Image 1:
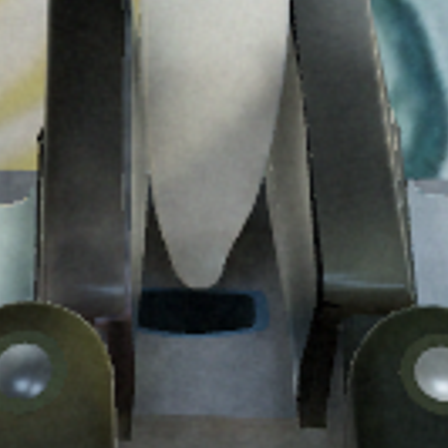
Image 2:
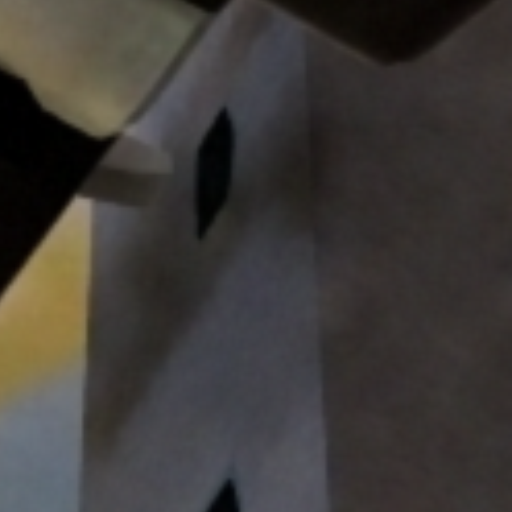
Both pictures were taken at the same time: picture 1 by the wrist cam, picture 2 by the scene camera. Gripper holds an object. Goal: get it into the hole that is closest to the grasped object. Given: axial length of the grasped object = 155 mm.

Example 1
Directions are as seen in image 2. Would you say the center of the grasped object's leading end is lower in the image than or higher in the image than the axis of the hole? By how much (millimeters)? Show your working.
Leading end at (163, 183), hole at (214, 168)
Gap along the axis ≈ 1.9 mm
Pushed straight in, it lands at (193, 197)
Its miss has a component of 35.2 px down in the image
Scale that way ≈ 17.39 px/mm
Offset = 35.2 / 17.39 = 2.0 mm
Answer: 2.0 mm lower

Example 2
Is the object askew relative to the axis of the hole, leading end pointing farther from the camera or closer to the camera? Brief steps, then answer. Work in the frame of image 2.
If it were straight, the object would be seen about 77° from end-on
It's seen about 80° from end-on
Its tail end leans 80 - 77 = 3° farther from the camera, so its leading end points closer to the camera
Answer: closer

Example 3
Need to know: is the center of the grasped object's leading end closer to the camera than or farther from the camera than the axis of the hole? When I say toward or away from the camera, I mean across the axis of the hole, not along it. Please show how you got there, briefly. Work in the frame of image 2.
Image 2: leading end at (163, 183), hole at (214, 168)
Image 1: leading end at (197, 277), hole at (191, 313)
Let g be the gap along the axis, d the offset away from image 2's camera, and s the offset downward in image 2
s ≈ 2.0 mm
In image 2 it looks 2.2 mm out along the axis: 0.97 g + 0.23 d = 2.2
In image 1 it looks 0.5 mm across the axis (right is positive): 0.88 d - 0.47 s = 0.5
Solving: g = 1.9 mm, d = 1.6 mm
Answer: farther

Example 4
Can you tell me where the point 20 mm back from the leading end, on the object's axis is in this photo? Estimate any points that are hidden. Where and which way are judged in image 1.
(207, 114)

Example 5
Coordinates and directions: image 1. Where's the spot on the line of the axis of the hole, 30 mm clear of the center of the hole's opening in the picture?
(200, 86)

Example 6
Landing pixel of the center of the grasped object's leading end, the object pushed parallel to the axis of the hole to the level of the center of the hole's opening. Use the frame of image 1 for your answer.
(197, 289)

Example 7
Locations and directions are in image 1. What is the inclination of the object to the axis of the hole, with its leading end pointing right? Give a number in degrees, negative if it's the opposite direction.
-1
